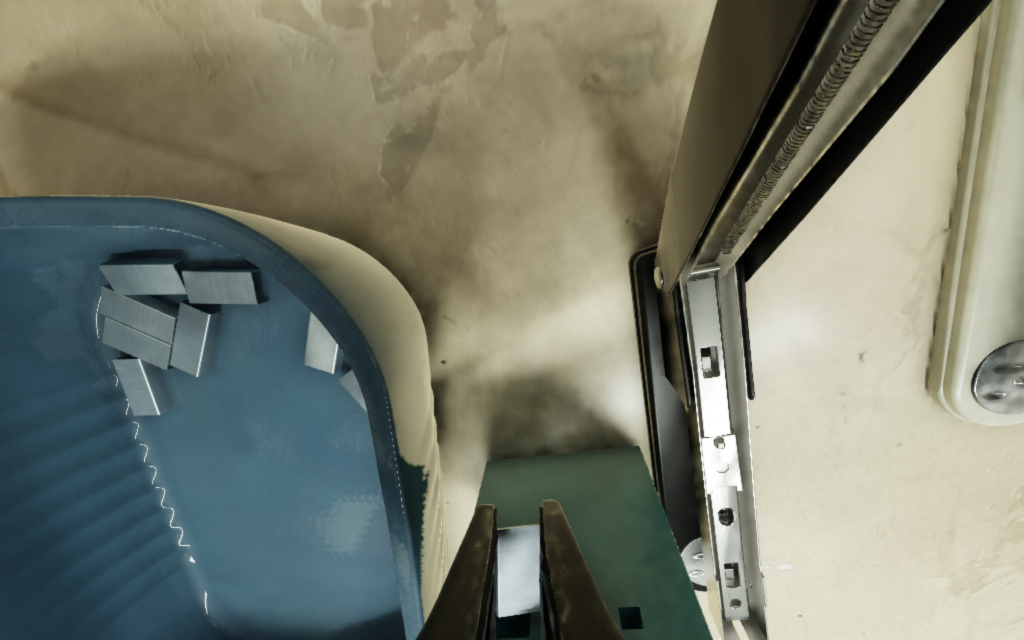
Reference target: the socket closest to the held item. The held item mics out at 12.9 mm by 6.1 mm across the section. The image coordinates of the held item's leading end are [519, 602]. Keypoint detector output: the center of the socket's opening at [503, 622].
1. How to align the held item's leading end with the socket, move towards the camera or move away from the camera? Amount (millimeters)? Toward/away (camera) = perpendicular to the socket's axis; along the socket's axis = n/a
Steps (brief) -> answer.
Leading end at [519, 602], socket at [503, 622]
Gap along the axis ≈ 3.1 mm
Pushed straight in, it lands at [521, 611]
Its miss has a component of 3.7 px away from the camera
Scale that way ≈ 3.76 px/mm
Offset = 3.7 / 3.76 = 1.0 mm
Answer: Towards, 1.0 mm
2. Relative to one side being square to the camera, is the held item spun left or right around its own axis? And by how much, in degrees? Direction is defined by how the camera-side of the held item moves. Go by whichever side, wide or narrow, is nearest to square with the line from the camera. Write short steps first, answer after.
Across its leading end, its midline runs from [495, 606] to [543, 599]
Square to the camera, that would run from [495, 602] to [544, 602]
So it's rolled about 9° right
Answer: Right, 9°
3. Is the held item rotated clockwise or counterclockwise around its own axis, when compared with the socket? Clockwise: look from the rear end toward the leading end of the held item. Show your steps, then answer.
Across its leading end, its midline runs from [495, 606] to [543, 599]
Matched to the socket, that would run from [495, 600] to [544, 604]
So it's rolled about 14° counterclockwise
Answer: Counterclockwise
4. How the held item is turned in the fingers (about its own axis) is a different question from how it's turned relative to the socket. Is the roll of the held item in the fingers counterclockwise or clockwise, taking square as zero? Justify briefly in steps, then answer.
Across its leading end, its midline runs from [495, 606] to [543, 599]
Square in the fingers, that would run from [495, 602] to [544, 602]
So it's rolled about 9° counterclockwise
Answer: Counterclockwise
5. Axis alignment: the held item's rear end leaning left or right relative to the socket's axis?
Right
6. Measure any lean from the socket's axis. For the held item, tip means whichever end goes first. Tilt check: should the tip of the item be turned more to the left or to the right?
right
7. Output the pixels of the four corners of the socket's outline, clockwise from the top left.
[479, 609], [530, 607], [529, 637], [474, 639]
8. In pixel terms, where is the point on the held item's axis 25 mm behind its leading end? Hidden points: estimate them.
[519, 522]
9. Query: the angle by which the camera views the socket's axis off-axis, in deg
37°
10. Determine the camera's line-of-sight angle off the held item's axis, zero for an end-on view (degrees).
40°
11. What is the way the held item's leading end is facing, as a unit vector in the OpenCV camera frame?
[0.01, 0.97, 0.24]
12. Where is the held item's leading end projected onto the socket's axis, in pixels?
[501, 614]
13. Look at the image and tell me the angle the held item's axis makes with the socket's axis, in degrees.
10°
